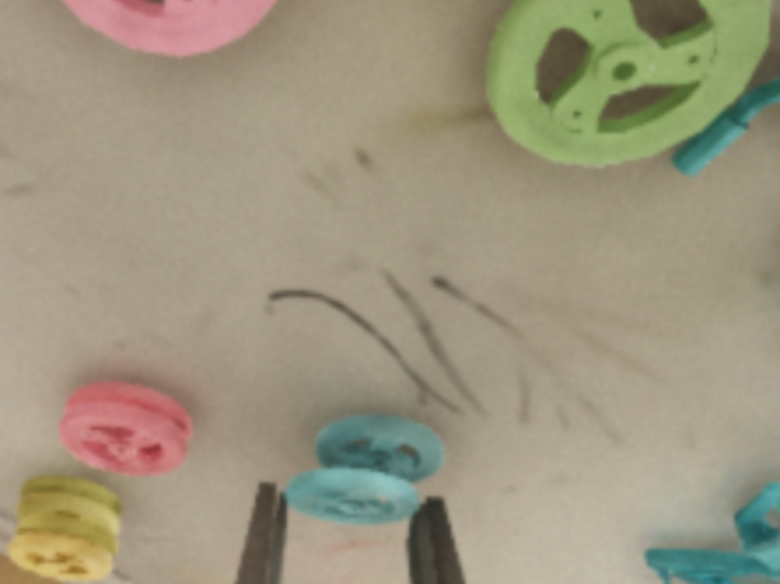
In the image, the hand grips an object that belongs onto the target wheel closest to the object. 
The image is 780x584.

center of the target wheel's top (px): (378, 462)
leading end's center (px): (351, 486)
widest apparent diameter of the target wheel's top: 127 px
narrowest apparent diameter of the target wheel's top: 58 px
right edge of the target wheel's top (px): (443, 466)
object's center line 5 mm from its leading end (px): (350, 509)
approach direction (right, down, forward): [0.10, -0.72, 0.69]
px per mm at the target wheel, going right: 4.3
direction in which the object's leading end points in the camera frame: [0.09, -0.79, 0.61]
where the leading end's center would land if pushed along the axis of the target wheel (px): (352, 461)
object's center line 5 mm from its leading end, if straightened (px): (350, 508)
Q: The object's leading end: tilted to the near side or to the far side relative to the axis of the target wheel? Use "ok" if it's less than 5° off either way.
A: near side
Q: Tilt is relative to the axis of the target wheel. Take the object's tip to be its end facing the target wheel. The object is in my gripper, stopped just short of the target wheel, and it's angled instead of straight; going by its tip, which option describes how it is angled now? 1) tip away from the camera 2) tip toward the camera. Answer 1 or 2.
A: 2
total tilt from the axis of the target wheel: 6.3°
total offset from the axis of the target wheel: 0.61 cm
